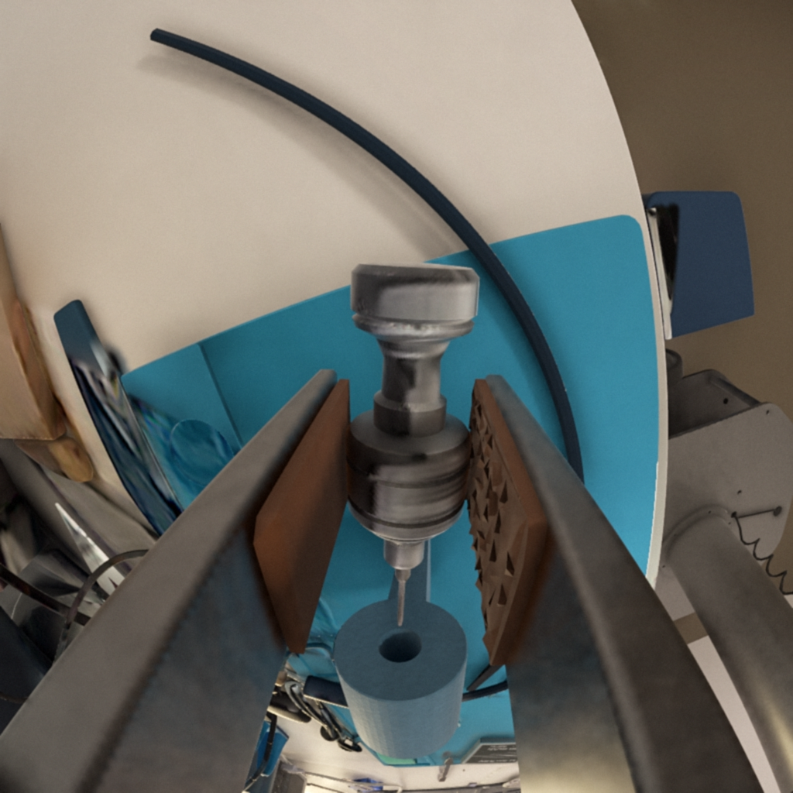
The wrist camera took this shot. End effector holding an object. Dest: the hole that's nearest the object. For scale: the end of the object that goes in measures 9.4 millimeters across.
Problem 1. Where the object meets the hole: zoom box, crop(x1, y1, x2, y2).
crop(310, 540, 480, 710)
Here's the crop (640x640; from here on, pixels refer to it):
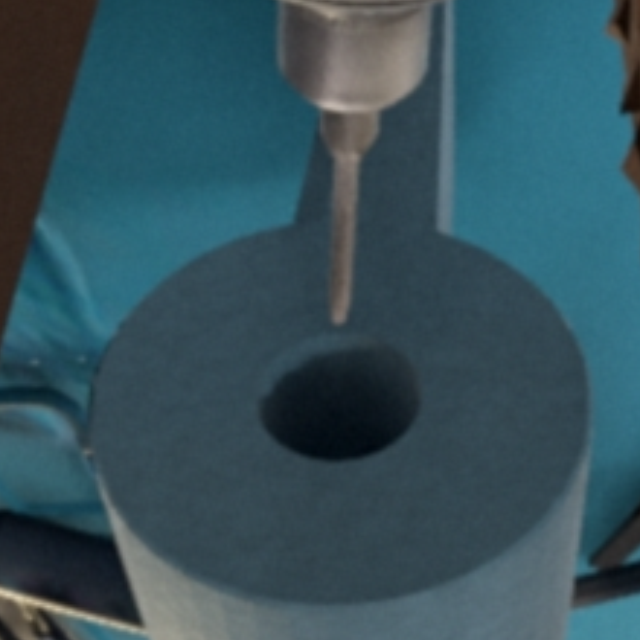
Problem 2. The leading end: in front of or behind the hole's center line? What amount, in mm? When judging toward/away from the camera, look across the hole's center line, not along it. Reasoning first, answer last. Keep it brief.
Leading end at [337, 321], hole at [338, 395]
Gap along the axis ≈ 5.1 mm
Pushed straight in, it lands at [341, 360]
Its miss has a component of 34.9 px away from the viewer
Scale that way ≈ 10.23 px/mm
Offset = 34.9 / 10.23 = 3.4 mm
So: 3.4 mm behind
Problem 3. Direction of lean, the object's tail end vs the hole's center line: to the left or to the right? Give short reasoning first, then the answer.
Leading end at [337, 321]
30 mm back along its center line: [354, 29]
If it were straight, that would be at [314, 30]
The difference has a component of 40.4 px to the right
At about 16.17 px/mm, that's 40.4 / 16.17 = 2.5 mm
Its tail end leans asin(2.5 / 30) = 5° that way, so its leading end points to the left
So: Right
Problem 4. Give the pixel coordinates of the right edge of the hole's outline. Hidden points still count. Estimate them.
[422, 388]
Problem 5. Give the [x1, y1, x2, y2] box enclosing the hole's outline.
[255, 333, 422, 461]
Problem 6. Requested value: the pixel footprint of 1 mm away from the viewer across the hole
10.4
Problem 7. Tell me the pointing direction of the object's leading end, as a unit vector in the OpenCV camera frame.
[-0.03, 0.94, 0.35]
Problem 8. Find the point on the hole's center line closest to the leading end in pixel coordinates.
[335, 356]
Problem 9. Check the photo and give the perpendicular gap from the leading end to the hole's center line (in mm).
3.4
